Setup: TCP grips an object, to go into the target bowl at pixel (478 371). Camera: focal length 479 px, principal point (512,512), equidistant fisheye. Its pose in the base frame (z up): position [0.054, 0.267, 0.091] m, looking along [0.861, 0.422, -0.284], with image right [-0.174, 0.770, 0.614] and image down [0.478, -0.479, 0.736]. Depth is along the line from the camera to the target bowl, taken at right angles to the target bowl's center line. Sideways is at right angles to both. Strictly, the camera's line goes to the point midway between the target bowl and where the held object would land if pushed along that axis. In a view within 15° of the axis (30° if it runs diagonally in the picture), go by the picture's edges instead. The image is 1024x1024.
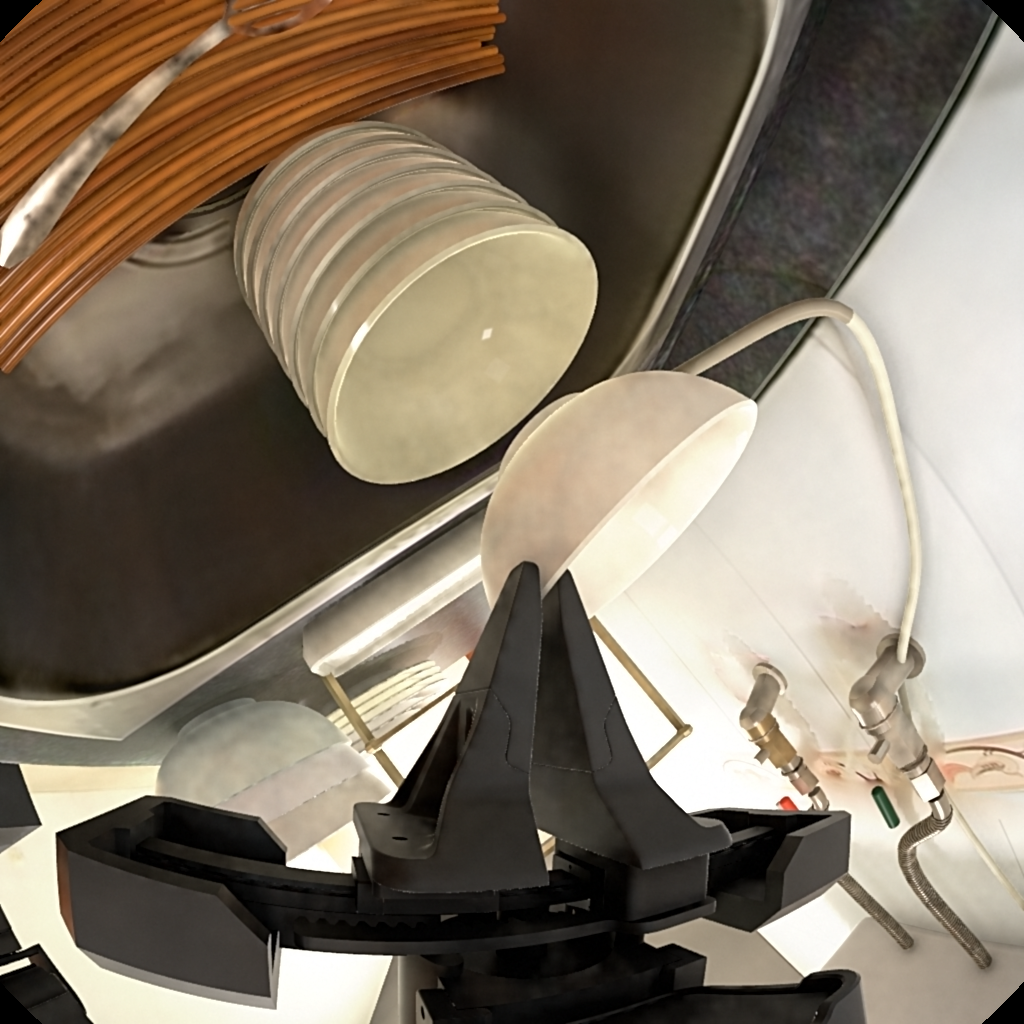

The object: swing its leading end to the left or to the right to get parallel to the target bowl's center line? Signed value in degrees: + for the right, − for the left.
4

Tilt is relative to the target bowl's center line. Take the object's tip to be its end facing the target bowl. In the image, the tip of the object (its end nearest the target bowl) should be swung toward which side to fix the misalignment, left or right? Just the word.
right

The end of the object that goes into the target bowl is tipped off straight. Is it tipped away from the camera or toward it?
away

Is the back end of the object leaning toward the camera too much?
Yes

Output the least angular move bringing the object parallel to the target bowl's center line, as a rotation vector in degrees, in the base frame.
[0, 7, 0]

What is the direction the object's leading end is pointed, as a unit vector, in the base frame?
[0.12, 0.01, -0.99]

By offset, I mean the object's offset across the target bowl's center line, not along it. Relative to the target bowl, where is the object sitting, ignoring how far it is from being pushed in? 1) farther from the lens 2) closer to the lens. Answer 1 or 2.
1

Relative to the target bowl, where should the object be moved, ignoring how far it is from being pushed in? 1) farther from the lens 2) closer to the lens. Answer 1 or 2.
2

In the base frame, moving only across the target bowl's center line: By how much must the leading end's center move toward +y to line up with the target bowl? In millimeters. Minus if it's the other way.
-13.9

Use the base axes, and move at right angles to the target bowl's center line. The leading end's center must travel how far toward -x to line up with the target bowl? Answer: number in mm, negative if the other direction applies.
19.2

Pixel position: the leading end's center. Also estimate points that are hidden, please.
(549,446)

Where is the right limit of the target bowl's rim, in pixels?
(590,271)

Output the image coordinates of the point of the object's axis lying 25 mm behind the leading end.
(596,490)

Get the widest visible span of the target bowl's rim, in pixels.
311

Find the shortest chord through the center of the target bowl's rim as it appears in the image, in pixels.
172

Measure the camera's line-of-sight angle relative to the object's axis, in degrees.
65

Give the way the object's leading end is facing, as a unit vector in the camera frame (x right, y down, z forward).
[-0.63, -0.67, 0.39]

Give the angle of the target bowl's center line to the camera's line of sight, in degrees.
58

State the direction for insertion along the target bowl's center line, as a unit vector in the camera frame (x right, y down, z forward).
[-0.61, -0.74, 0.28]

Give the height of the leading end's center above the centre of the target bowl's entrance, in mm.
30.7

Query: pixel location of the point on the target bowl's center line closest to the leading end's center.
(532,429)

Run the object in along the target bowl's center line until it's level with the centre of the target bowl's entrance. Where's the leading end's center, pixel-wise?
(500,393)

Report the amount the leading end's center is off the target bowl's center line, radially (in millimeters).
23.7
